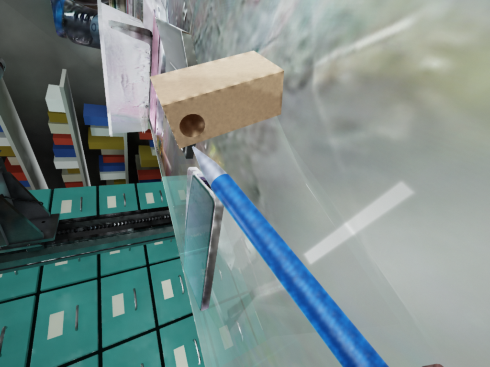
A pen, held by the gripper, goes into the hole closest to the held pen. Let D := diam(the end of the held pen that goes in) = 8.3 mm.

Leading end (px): (193, 147)
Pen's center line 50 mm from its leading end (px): (268, 243)
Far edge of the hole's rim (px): (197, 135)
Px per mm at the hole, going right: 2.0
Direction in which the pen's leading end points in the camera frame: [-0.58, -0.67, 0.46]
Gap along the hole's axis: 21 mm
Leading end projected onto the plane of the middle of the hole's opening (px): (180, 121)
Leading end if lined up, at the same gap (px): (206, 150)
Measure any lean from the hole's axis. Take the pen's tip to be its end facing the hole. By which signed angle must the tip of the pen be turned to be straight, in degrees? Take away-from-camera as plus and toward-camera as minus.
+8°
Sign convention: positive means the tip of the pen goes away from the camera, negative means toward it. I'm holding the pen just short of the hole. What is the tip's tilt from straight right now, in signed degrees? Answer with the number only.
-8
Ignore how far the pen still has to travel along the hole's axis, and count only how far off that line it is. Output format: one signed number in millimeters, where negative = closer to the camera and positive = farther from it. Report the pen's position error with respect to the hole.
-5
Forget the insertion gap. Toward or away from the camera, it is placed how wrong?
Too much toward the camera
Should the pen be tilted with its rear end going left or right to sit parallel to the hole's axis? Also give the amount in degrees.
Left, 9°
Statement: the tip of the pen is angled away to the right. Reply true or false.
false
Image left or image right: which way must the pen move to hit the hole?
Image right
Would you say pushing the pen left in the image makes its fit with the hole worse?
Yes
